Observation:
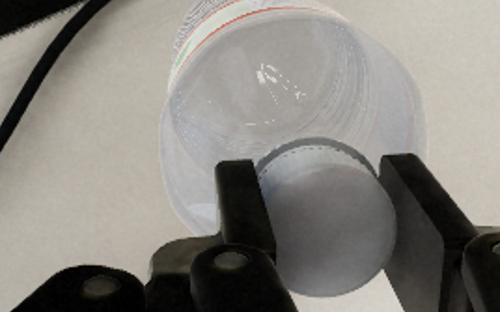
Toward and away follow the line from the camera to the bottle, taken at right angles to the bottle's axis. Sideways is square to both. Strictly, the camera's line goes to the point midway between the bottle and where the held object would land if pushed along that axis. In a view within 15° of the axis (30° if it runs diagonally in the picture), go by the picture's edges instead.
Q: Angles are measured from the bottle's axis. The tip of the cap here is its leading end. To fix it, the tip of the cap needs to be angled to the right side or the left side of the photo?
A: It needs to be angled to the right side.
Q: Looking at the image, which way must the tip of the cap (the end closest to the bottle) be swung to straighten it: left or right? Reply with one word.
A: right
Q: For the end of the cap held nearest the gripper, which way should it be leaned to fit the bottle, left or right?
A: left
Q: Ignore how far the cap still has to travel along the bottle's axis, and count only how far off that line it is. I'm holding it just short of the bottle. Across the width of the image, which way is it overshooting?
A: To the left.
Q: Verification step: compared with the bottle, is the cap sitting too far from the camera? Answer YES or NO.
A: NO
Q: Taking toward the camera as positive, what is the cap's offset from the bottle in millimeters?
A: 1.9 mm
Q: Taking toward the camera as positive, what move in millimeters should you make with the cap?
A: -1.9 mm
